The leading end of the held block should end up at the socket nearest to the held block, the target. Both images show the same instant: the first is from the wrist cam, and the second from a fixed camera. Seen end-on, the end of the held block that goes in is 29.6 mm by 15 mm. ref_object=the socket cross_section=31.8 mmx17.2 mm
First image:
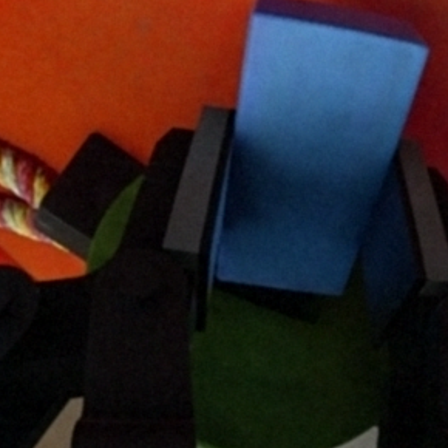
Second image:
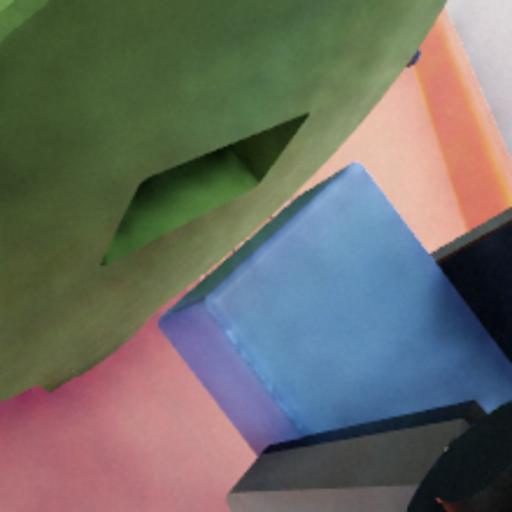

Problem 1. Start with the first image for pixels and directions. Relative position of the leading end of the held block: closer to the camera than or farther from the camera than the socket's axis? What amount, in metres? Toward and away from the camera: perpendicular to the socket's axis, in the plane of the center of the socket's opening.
Closer, 0.002 m

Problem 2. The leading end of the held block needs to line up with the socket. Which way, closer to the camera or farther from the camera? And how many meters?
Farther, 0.002 m

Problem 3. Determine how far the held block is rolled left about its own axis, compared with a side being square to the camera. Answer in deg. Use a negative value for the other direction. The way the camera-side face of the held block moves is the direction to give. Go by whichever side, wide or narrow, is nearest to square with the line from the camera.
-7

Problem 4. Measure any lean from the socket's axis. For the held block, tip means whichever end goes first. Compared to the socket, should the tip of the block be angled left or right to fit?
Left.

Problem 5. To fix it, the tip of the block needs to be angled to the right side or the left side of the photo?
It needs to be angled to the left side.

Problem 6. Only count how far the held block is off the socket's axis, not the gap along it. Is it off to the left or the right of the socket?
right

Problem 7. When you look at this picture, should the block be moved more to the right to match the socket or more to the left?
left

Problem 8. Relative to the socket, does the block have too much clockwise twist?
No.

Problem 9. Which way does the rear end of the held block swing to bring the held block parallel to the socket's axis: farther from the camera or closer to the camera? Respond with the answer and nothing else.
Closer
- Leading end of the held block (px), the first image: [279, 267]
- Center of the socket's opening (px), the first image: [267, 276]
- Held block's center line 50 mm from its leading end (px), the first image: [325, 71]
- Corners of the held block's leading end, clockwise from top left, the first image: [223, 237], [338, 254], [341, 299], [214, 281]
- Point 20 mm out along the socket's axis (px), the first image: [285, 235]
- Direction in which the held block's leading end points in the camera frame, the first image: [-0.20, 0.78, 0.59]
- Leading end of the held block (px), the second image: [259, 235]
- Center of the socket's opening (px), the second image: [213, 183]
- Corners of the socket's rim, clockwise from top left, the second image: [142, 179], [312, 110], [257, 186], [94, 270]
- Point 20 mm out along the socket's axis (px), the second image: [317, 302]
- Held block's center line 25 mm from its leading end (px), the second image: [383, 398]
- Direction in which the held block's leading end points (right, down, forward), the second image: [-0.60, -0.80, -0.02]
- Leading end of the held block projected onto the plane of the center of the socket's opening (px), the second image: [209, 178]
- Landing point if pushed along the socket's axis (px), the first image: [271, 285]
